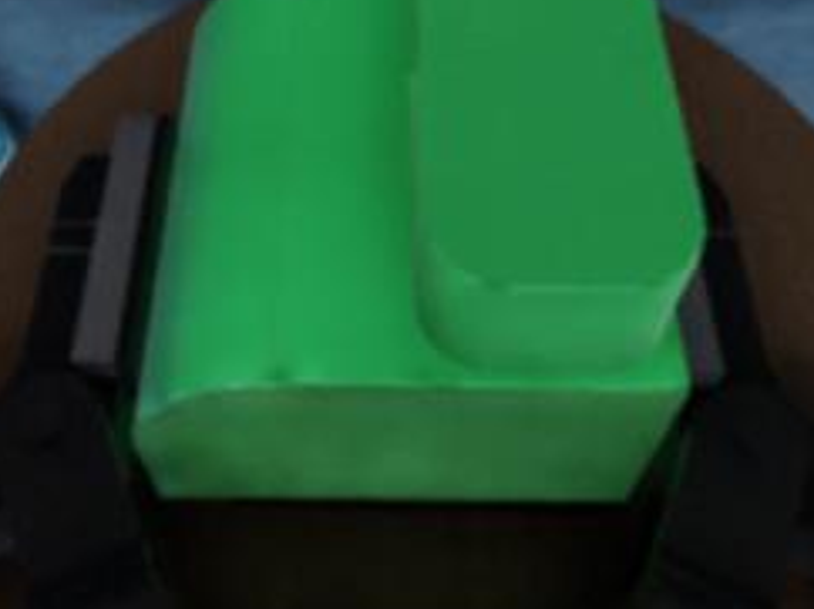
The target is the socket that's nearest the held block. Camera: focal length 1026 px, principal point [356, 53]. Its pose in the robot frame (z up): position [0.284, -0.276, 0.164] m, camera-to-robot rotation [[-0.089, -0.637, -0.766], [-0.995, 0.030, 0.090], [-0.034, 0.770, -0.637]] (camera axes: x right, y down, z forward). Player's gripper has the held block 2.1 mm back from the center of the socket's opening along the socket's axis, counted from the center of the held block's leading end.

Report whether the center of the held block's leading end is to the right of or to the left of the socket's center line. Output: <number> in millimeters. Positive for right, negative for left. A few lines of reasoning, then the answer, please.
Leading end at [390, 287], socket at [425, 295]
Gap along the axis ≈ 2.1 mm
Pushed straight in, it lands at [390, 293]
Its miss has a component of 35.8 px left
Scale that way ≈ 6.56 px/mm
Offset = 35.8 / 6.56 = 5.5 mm
So: -5.5

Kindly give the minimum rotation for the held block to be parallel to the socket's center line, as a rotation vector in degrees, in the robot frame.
[0, -1, 0]

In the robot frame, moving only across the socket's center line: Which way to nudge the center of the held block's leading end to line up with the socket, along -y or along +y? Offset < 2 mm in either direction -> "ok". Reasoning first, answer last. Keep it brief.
Move right ≈ 5.5 mm, along [-0.07, -1.00, 0.03]
Move to the far side ≈ 0.1 mm, along [0.00, -0.03, -1.00]
y: 5.5 × -1.0 + 0.1 × -0.03 = -5.5 mm
So: -y

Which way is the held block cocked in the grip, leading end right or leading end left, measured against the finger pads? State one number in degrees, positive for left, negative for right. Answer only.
-1

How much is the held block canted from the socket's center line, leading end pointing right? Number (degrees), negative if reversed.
0

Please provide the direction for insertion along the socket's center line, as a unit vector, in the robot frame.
[-1.00, 0.07, 0.00]
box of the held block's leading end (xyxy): [158, 122, 626, 503]
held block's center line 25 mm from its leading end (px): [391, 198]
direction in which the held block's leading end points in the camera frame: [0.02, 0.65, 0.76]
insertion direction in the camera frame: [0.02, 0.64, 0.77]
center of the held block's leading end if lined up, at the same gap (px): [426, 288]
